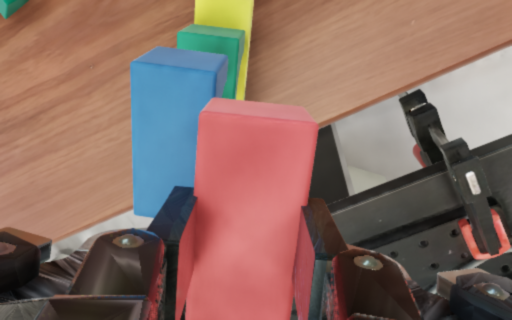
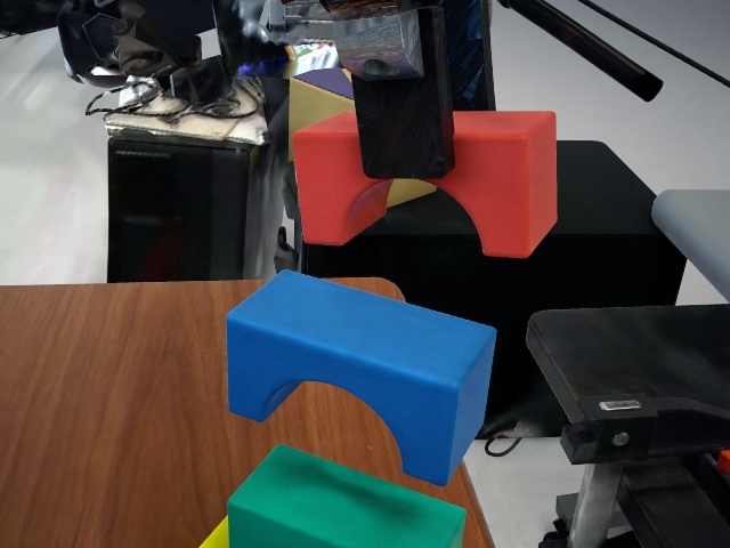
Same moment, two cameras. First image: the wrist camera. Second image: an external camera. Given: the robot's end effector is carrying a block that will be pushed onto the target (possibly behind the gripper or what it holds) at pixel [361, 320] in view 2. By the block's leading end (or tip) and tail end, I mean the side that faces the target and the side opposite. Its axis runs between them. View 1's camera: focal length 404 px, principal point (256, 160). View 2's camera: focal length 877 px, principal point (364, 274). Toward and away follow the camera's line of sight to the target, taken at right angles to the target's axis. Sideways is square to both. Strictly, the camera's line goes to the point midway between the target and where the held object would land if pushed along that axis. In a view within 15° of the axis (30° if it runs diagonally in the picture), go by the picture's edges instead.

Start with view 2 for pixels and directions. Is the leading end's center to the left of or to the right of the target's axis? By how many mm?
15.4 mm right

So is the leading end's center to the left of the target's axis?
no

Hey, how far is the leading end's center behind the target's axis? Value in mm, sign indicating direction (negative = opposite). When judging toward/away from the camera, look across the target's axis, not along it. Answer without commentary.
25.7

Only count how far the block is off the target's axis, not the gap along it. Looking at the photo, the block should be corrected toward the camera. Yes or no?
Yes

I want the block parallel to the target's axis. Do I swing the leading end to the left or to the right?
left

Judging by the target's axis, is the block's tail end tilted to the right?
no

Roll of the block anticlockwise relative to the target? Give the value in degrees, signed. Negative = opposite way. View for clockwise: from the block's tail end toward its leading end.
1

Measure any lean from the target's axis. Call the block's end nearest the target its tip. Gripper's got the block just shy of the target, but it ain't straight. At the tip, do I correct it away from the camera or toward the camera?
Away
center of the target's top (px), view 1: (170, 151)
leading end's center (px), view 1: (248, 192)
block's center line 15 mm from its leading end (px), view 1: (248, 209)
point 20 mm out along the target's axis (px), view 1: (153, 177)
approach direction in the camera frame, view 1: [0.08, -0.43, 0.90]
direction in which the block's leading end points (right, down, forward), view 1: [-0.01, -0.27, 0.96]
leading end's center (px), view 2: (430, 233)
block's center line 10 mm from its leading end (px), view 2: (427, 196)
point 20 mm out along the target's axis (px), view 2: (365, 245)
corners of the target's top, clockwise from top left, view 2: (222, 314), (283, 266), (499, 326), (458, 386)
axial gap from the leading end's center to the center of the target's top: 12.3 mm
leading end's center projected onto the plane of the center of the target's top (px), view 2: (426, 275)
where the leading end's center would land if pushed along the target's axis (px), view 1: (251, 174)
